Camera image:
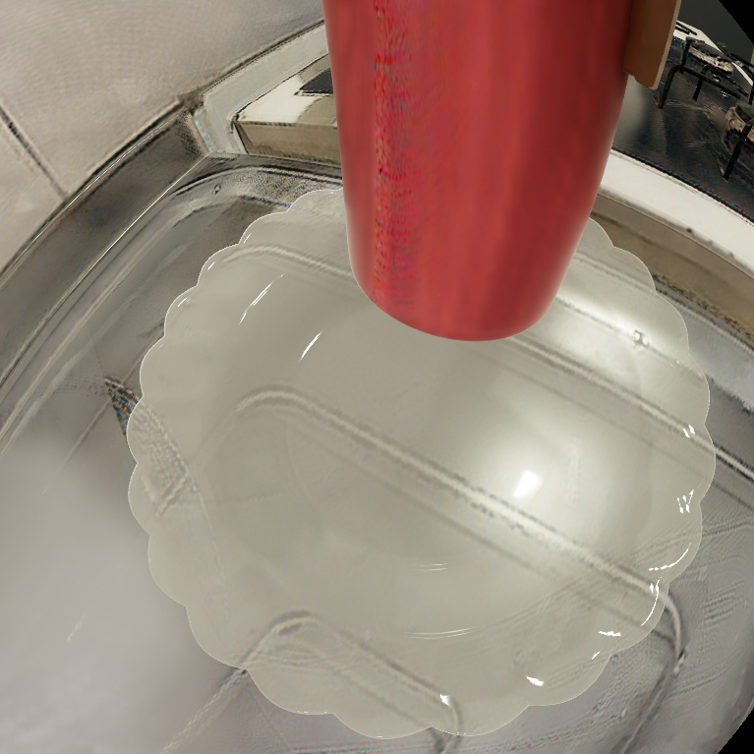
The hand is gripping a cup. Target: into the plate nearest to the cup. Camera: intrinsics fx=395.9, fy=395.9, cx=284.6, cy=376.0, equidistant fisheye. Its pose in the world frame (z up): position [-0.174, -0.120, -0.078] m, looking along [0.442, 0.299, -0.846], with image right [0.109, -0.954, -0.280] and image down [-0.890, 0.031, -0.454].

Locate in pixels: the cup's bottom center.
(452, 264)
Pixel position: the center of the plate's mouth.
(429, 374)
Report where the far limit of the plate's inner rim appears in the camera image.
(442, 180)
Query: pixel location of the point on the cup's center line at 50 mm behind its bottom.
(470, 129)
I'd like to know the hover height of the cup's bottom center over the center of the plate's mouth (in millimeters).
7.4 mm
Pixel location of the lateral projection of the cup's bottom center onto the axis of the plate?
(429, 363)
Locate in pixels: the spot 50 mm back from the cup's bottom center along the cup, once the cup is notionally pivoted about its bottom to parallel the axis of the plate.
(455, 139)
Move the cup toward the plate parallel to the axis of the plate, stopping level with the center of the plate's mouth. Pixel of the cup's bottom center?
(451, 278)
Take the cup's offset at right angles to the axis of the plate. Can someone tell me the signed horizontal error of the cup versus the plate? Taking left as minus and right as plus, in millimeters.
+4.8 mm
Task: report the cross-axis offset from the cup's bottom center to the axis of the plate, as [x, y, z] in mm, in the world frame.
[-39.2, 11.7, 0.0]
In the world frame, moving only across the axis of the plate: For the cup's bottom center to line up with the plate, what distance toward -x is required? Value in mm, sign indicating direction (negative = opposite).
+39.2
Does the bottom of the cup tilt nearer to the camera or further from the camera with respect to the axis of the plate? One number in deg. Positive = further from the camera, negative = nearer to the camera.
-9
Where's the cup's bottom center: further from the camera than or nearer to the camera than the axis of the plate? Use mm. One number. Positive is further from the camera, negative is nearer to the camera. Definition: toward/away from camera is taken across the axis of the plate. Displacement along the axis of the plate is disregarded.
+40.6
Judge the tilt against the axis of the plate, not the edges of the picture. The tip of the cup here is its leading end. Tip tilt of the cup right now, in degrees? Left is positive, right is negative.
+5°
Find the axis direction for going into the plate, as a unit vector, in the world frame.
[0.00, 0.00, -1.00]
